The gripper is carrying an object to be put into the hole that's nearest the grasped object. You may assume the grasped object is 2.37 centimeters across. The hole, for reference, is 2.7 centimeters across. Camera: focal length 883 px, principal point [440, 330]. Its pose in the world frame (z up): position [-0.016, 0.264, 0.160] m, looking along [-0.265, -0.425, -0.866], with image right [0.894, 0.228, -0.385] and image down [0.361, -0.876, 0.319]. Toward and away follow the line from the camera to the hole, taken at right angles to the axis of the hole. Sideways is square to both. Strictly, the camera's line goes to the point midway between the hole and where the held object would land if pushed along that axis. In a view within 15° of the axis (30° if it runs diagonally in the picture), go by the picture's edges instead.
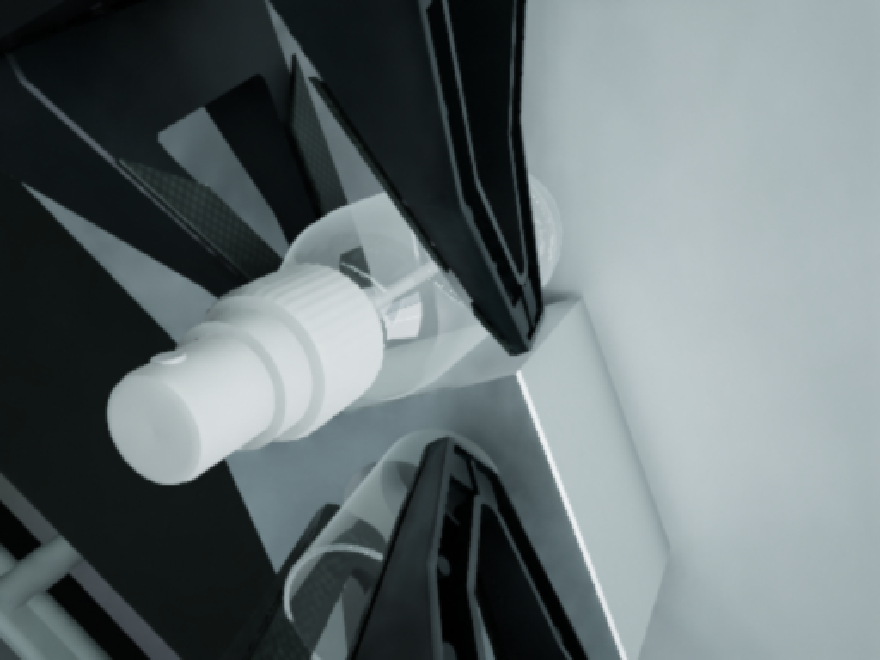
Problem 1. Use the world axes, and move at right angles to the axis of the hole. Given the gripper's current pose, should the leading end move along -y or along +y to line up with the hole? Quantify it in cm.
1.46 cm -y
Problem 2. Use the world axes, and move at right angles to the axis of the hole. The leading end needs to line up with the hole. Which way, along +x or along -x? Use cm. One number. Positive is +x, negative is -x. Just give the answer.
-0.67
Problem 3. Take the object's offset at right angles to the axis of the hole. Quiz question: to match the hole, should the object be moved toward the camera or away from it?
Away from it
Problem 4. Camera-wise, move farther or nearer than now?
Farther
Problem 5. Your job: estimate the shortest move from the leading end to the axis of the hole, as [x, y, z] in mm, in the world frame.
[-6.7, -14.6, 0.0]
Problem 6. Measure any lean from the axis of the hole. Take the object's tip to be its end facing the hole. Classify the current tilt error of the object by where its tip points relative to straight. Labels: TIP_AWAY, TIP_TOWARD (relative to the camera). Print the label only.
TIP_AWAY
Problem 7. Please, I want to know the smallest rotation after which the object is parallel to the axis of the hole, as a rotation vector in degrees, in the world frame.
[4, -4, 0]
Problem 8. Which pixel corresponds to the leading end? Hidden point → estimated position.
[440, 488]
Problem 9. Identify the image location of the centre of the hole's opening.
[403, 522]
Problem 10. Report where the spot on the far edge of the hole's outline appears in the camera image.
[371, 561]
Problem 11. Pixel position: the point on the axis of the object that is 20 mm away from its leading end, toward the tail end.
[404, 544]
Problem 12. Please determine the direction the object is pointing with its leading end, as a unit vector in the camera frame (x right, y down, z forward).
[0.30, -0.29, 0.91]
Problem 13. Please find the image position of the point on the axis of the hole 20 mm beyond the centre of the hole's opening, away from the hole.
[356, 578]
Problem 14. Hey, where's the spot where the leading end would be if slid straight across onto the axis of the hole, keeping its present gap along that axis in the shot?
[392, 535]
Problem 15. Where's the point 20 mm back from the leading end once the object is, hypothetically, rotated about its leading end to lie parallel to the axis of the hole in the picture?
[394, 546]
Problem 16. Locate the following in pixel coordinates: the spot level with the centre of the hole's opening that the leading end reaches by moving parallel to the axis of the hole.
[450, 476]
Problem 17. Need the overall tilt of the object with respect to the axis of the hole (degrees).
6
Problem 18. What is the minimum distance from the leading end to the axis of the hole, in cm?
1.61
